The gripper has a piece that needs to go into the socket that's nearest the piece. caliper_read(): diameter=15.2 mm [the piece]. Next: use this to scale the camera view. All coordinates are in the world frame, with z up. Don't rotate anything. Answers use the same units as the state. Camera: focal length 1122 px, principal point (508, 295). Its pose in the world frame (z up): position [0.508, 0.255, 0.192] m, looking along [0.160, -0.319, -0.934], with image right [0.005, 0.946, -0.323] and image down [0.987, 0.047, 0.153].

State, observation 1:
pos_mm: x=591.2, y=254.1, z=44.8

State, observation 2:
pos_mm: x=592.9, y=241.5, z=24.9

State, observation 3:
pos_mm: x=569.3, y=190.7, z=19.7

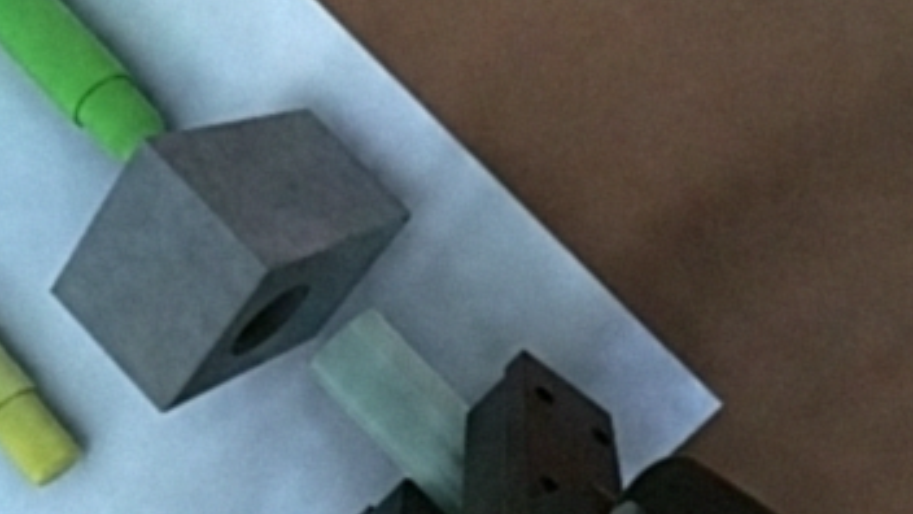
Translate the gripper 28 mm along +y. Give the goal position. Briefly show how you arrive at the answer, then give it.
Now at x=569.3, y=190.7, z=19.7
Move by x=0.0, y=28.0, z=0.0
x: 569.3 + 0.0 = 569.3
y: 190.7 + 28.0 = 218.7
z: 19.7 + 0.0 = 19.7
=> x=569.3, y=218.7, z=19.7
